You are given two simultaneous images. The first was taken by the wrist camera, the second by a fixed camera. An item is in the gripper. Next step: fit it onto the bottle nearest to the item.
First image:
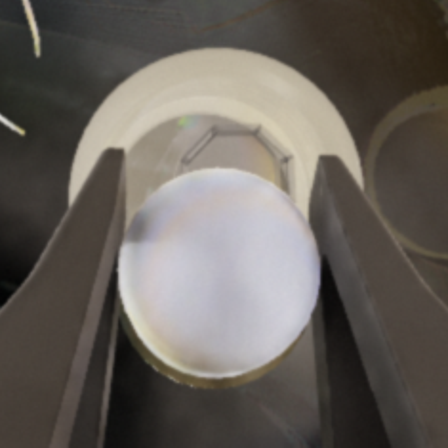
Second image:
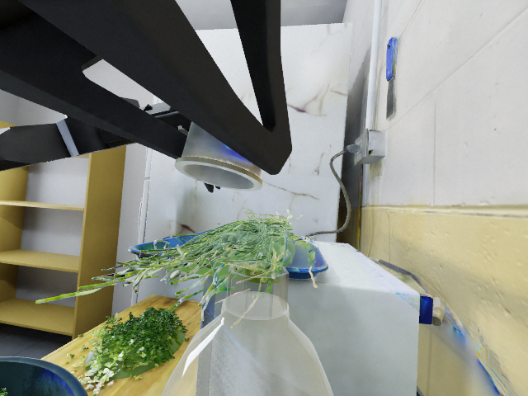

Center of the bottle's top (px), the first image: (239, 180)
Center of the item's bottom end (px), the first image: (214, 282)
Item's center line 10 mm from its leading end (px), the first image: (217, 273)
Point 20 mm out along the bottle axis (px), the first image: (246, 175)
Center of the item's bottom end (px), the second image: (219, 178)
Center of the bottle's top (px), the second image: (258, 268)
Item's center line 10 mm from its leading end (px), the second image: (225, 153)
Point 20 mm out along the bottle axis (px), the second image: (261, 220)
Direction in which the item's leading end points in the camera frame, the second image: [-0.20, 0.96, -0.19]
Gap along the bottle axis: 35.1 mm
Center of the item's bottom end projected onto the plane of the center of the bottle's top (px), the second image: (212, 272)
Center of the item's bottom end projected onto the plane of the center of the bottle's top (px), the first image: (207, 269)
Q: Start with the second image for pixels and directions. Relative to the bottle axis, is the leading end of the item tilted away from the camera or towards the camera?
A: Towards
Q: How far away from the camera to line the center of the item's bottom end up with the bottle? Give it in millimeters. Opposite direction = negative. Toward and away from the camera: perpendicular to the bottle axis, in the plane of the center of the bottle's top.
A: 7.7
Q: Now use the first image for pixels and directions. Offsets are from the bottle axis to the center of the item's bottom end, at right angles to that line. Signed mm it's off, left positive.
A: 6.5 mm
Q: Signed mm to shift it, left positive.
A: -6.5 mm
